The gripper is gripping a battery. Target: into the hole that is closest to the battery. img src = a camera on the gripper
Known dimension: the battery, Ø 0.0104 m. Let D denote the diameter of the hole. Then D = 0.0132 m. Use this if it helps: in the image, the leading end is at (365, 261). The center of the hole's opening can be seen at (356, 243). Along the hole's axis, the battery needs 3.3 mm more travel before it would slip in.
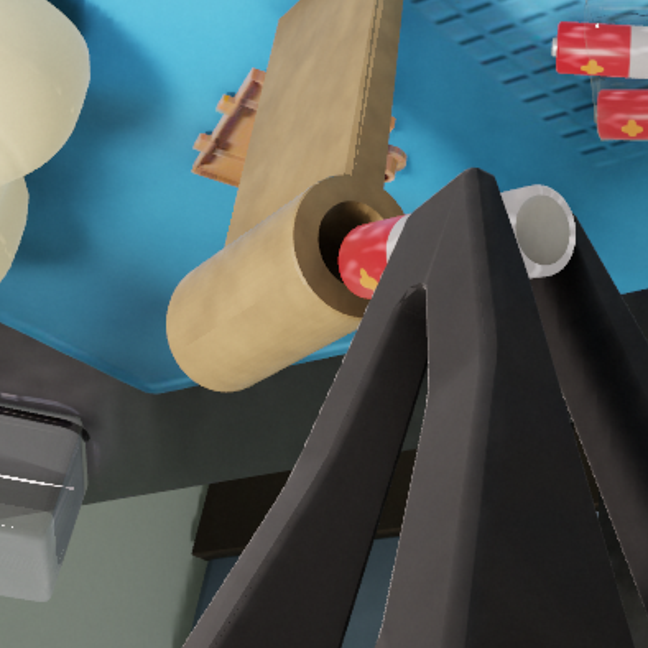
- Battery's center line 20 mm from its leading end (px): (436, 248)
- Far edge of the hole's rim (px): (387, 225)
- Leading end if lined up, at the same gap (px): (368, 236)
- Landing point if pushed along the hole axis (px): (353, 268)
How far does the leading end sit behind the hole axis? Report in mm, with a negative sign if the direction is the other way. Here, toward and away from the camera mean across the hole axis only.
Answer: -2.6
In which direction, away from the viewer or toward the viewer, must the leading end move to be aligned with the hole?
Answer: Away
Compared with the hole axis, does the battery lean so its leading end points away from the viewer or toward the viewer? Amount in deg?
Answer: Away, 10°
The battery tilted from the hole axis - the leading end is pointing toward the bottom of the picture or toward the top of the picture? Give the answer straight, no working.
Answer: Up
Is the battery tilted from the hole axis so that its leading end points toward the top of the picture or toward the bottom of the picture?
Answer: Up
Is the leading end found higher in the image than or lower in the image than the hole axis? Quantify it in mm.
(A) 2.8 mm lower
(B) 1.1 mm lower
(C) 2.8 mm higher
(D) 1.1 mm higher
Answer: A
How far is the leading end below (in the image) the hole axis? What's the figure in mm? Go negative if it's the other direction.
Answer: 2.8
